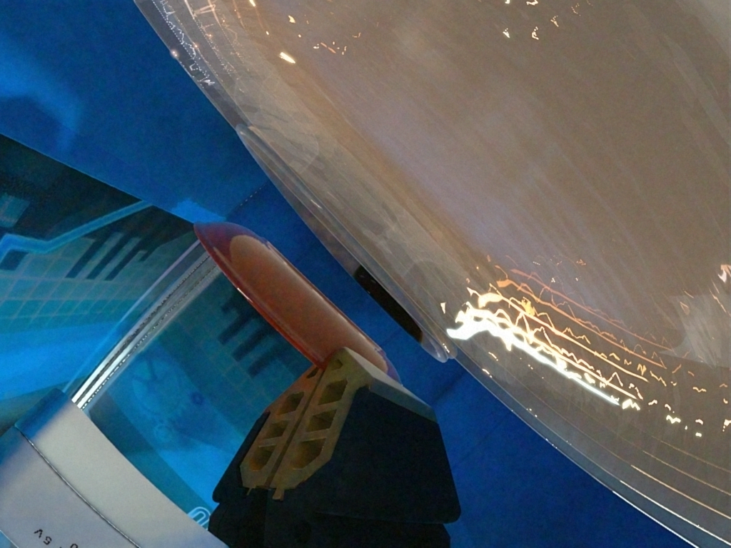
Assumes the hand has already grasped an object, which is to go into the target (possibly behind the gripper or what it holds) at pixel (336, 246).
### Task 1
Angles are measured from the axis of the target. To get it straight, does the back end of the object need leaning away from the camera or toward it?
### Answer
Away from the camera
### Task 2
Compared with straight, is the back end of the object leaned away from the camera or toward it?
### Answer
Toward the camera
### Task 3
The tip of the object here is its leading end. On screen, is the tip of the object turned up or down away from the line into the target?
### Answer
up
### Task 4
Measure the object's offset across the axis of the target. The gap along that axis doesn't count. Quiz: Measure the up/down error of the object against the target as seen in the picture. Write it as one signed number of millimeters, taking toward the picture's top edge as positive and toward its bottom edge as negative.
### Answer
-14.4 mm
